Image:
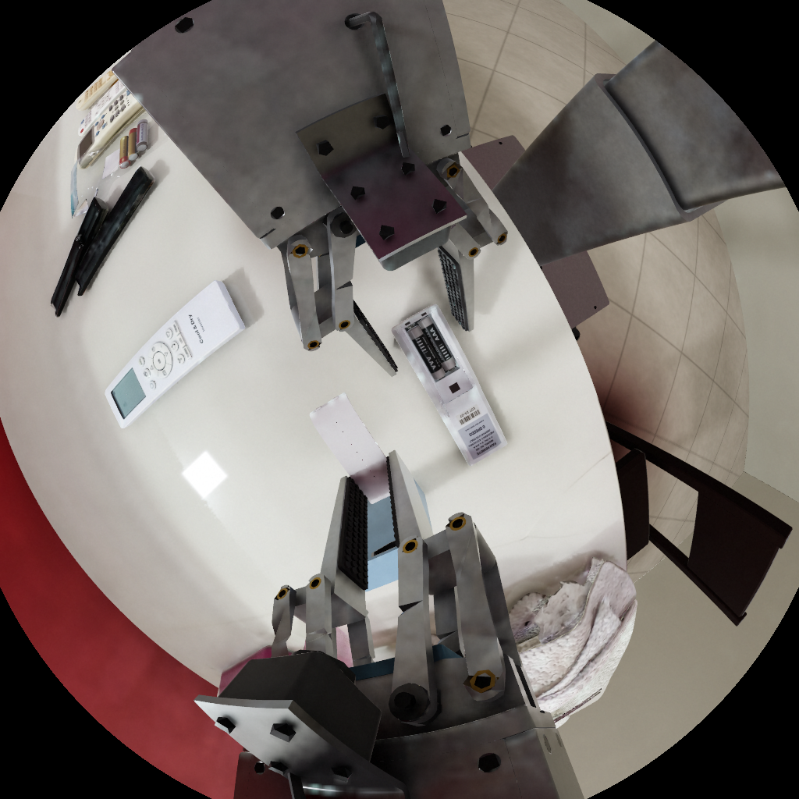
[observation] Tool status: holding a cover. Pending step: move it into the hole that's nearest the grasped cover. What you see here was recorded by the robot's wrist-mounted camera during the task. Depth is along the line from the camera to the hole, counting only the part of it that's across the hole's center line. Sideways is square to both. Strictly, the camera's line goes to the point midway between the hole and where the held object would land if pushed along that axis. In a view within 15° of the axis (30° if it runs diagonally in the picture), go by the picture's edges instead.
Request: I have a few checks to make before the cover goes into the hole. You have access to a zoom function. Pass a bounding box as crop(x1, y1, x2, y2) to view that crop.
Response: crop(260, 350, 520, 610)
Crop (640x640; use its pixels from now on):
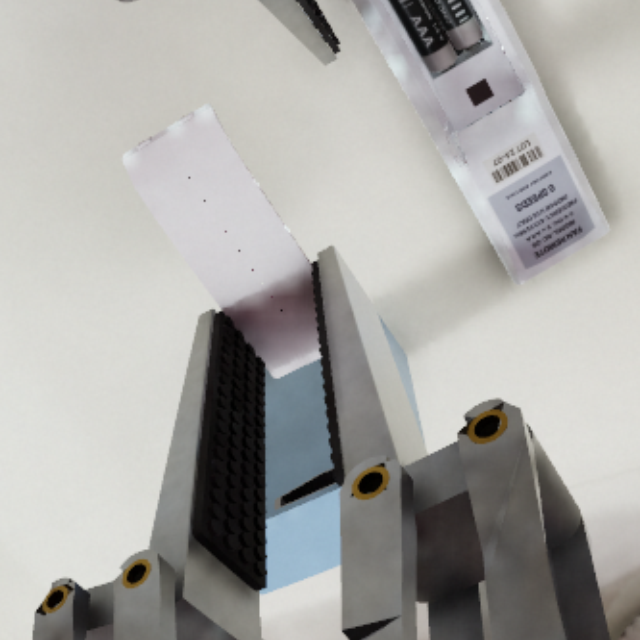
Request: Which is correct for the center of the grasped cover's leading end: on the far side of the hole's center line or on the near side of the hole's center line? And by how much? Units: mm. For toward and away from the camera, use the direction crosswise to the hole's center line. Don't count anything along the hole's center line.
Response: Far side, 2.6 mm
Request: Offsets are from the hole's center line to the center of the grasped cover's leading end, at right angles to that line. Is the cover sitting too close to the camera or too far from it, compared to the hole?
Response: Too far
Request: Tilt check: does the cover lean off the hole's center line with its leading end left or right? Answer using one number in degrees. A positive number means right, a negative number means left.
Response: -1
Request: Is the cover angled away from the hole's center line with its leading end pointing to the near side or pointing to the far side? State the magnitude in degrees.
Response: Far side, 1 degree
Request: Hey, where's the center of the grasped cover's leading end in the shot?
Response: [317, 357]
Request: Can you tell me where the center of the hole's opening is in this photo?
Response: [324, 480]
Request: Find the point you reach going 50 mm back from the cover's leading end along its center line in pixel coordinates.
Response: [209, 200]
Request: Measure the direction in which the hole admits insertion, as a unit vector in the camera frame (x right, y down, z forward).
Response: [0.51, 0.83, 0.22]
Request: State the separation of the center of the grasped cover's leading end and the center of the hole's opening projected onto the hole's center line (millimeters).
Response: 30.1 mm
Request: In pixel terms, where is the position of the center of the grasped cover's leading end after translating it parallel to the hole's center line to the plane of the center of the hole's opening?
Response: [376, 434]
